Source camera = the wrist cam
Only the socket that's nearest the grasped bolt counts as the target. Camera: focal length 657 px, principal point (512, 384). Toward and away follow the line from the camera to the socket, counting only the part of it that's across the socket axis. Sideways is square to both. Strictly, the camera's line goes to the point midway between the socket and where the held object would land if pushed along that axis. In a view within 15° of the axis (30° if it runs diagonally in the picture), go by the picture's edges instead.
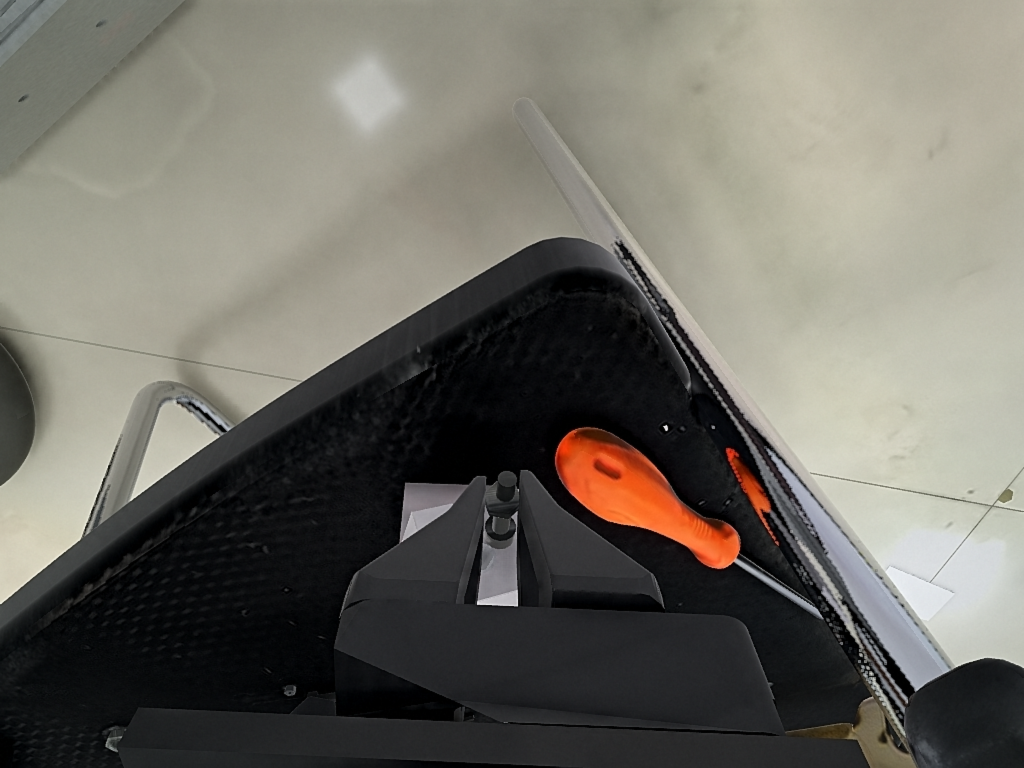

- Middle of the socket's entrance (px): (479, 555)
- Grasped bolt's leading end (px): (499, 536)
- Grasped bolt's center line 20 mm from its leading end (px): (503, 502)
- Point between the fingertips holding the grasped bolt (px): (501, 490)
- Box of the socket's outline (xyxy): [464, 541, 493, 570]
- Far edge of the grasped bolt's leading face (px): (505, 524)
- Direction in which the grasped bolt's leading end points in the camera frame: [-0.08, 0.66, 0.75]
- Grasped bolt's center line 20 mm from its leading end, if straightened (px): (516, 506)
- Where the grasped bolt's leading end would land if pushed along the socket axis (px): (483, 563)
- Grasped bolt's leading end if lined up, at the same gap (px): (494, 528)
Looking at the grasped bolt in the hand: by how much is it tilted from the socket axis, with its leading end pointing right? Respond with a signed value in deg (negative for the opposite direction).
11
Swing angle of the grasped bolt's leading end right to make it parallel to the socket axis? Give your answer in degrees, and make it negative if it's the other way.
-11
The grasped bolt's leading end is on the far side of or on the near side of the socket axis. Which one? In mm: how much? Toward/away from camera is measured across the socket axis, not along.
1.4 mm to the near side
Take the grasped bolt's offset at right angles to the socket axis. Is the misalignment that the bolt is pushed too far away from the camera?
No
